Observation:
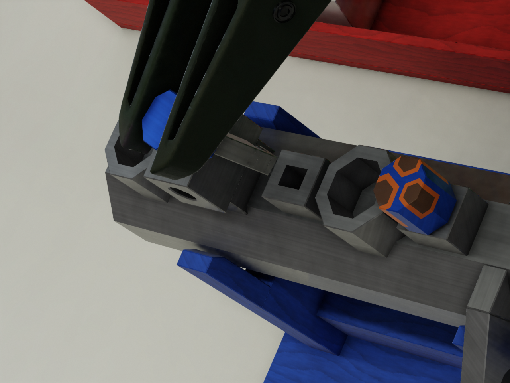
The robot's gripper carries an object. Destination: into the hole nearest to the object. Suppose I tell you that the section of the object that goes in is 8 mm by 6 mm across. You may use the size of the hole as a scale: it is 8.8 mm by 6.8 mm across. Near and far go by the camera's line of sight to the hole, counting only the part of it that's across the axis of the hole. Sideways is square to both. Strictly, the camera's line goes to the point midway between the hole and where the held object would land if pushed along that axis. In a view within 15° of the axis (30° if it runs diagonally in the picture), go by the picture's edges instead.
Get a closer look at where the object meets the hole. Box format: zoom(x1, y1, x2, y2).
zoom(180, 80, 340, 240)
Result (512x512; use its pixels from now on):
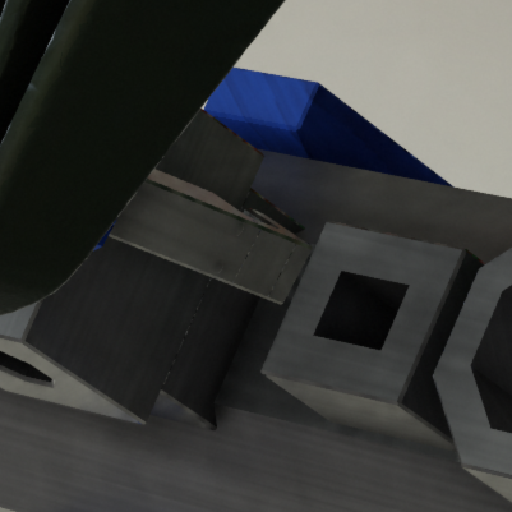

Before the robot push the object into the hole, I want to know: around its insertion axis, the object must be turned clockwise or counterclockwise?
Counterclockwise

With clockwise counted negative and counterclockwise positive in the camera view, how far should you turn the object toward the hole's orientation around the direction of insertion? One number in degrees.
+16°

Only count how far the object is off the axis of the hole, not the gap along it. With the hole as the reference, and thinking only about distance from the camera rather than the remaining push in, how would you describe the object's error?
Closer to the camera than the target

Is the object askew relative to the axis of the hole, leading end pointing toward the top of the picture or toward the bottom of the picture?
up

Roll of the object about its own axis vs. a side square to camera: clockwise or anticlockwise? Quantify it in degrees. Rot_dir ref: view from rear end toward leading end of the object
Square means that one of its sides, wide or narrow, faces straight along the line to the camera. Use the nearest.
clockwise, 9°

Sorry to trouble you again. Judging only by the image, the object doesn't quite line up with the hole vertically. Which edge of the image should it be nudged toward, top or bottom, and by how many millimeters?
Top, 1 mm

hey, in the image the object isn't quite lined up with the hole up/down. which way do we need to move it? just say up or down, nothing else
up

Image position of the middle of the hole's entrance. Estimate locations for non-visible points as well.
(361, 310)

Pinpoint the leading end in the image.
(273, 259)

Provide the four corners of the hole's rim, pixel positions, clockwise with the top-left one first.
(341, 270), (410, 284), (381, 350), (312, 335)

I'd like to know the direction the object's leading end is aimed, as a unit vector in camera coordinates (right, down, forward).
[0.67, 0.26, 0.69]

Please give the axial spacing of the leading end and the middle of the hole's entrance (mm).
15 mm

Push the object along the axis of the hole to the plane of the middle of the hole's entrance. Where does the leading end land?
(371, 330)

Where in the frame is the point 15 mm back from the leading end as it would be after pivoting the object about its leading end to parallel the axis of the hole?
(174, 188)
